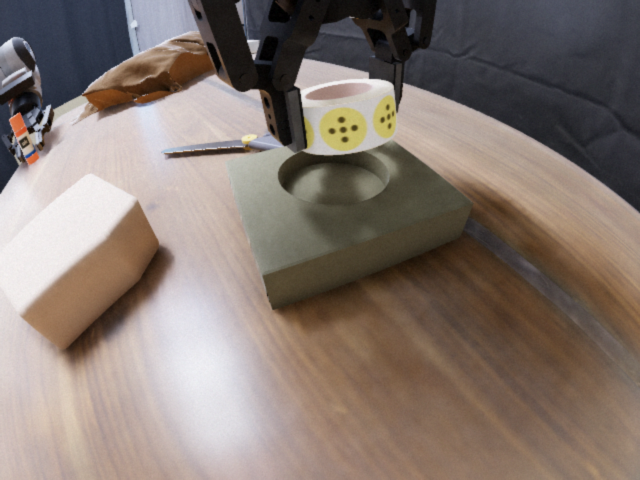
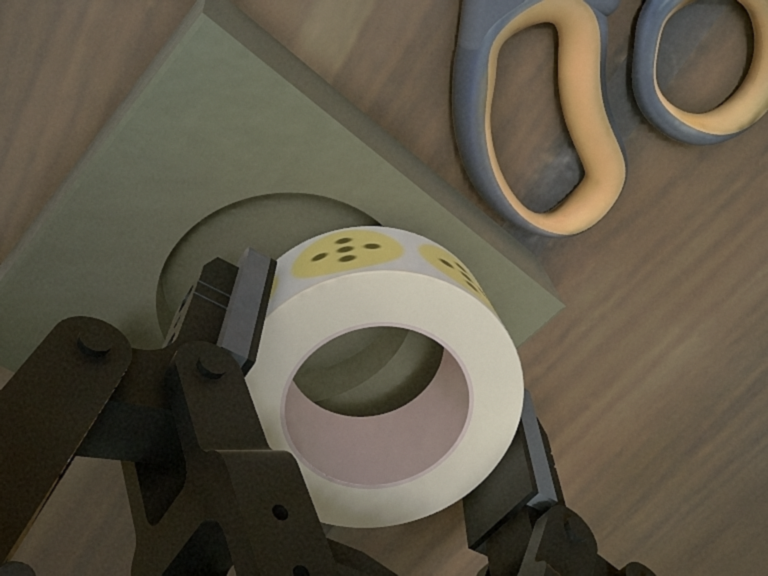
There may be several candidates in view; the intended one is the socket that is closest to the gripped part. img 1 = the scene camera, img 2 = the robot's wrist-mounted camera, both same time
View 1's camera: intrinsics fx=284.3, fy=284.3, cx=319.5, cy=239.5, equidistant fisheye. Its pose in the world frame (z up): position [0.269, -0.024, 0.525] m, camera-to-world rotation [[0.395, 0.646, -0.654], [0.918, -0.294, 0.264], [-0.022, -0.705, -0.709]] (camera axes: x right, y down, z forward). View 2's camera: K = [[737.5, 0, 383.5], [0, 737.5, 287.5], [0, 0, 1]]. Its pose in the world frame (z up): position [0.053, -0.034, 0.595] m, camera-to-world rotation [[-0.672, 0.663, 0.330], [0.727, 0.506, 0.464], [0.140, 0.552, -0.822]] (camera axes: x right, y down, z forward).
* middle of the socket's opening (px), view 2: [289, 308]
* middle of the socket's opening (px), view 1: [333, 170]
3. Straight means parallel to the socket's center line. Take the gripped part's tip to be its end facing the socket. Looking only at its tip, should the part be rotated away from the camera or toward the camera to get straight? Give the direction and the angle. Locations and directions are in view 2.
Toward the camera, 11°
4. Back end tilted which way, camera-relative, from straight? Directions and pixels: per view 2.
Toward the camera.
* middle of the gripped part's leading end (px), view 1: [346, 132]
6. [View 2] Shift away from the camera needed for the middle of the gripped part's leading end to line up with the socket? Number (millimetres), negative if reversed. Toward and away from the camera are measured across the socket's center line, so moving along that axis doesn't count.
-2.1
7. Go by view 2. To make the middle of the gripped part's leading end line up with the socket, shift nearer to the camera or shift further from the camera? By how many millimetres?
nearer, 2.1 mm
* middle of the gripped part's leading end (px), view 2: [365, 348]
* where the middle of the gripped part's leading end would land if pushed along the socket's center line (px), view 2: [357, 306]
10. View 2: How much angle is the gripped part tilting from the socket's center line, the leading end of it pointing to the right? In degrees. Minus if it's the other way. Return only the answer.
0
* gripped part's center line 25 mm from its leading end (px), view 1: [339, 94]
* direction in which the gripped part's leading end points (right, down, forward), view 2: [-0.12, -0.39, 0.91]
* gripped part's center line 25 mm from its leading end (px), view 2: [377, 403]
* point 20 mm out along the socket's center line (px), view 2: [292, 356]
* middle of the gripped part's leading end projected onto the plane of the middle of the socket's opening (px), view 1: [345, 158]
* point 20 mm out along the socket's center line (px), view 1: [333, 140]
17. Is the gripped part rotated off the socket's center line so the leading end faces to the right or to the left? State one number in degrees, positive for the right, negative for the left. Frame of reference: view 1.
10
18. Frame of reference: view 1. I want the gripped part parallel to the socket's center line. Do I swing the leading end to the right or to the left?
left
